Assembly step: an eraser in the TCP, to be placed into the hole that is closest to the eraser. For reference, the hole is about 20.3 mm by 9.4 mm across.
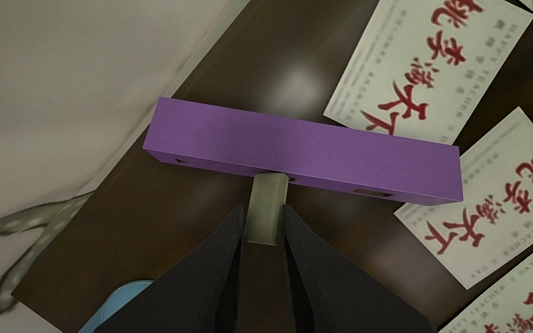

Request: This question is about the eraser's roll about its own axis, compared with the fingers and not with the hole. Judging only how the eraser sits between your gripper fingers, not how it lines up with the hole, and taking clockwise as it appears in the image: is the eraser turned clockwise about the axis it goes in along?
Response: No

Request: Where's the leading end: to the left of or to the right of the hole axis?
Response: Left

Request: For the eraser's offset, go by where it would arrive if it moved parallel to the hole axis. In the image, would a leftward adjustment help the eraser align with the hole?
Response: No

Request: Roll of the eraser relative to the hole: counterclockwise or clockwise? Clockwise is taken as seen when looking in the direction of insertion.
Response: Counterclockwise

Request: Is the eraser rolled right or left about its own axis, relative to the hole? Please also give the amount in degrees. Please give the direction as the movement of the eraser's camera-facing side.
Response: 31° left

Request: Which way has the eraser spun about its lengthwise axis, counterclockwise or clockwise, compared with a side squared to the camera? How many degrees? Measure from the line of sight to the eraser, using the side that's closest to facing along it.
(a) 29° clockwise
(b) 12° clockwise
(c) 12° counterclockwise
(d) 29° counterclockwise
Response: d

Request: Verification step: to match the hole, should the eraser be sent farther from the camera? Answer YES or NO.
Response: YES

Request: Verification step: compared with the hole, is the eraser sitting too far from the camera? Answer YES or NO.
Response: NO

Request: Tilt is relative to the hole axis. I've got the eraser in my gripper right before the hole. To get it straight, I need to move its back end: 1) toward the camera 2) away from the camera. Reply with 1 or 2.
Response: 2

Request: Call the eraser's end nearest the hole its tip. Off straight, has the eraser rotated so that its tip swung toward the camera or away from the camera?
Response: Away from the camera

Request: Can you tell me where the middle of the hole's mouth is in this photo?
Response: (277, 177)

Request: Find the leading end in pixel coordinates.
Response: (271, 174)

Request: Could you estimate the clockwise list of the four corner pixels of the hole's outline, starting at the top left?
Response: (260, 172), (295, 178), (292, 181), (259, 176)

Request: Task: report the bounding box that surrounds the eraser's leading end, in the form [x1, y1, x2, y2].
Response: [254, 171, 289, 177]

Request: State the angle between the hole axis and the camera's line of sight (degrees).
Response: 76

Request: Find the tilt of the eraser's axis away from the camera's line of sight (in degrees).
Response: 70

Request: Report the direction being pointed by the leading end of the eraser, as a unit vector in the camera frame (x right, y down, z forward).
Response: [0.16, -0.91, 0.37]

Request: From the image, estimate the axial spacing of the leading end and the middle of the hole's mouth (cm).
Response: 0.14

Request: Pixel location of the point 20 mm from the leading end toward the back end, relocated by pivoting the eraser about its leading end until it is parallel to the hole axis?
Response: (266, 211)

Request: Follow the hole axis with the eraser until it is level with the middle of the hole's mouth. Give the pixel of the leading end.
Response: (272, 172)
